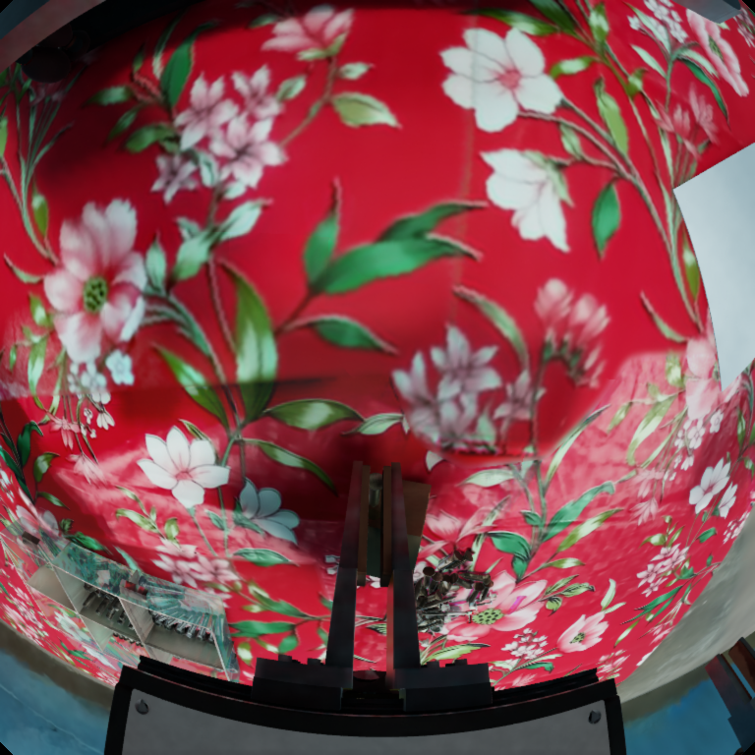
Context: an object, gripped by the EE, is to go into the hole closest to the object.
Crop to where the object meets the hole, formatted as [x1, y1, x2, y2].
[320, 430, 420, 530]
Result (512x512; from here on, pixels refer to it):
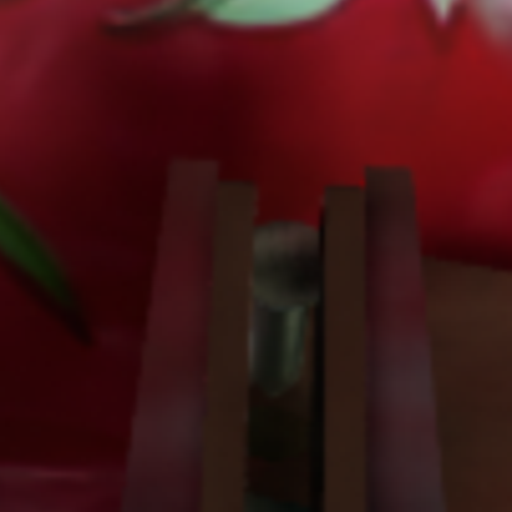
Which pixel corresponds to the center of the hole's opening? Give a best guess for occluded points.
[269, 432]
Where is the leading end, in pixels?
[271, 395]
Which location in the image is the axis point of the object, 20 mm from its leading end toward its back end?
[283, 288]
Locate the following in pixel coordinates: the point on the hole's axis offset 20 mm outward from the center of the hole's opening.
[291, 247]
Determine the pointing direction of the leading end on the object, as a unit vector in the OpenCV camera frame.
[-0.05, 0.73, 0.68]
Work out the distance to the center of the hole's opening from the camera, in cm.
16.7 cm
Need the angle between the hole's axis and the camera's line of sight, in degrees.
51°
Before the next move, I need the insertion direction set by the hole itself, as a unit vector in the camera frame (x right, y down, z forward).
[-0.09, 0.95, 0.29]
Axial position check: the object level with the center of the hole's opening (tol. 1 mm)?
yes
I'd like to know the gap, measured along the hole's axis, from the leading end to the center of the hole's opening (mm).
0.5 mm
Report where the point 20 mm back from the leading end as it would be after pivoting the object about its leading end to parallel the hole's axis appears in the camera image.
[292, 212]
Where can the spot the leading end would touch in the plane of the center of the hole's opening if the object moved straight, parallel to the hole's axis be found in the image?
[271, 400]
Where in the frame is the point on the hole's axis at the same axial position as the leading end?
[270, 428]
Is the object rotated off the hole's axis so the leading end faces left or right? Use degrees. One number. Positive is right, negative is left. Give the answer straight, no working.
0
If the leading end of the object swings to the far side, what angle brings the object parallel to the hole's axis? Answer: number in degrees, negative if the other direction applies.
-26
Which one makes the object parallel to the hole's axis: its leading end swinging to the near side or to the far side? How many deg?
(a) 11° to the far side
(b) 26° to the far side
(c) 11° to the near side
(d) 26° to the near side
d
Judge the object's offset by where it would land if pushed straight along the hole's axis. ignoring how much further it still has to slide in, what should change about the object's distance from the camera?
make it closer
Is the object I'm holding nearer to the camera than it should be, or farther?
It's farther than it should be.
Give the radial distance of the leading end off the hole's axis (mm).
4.8 mm
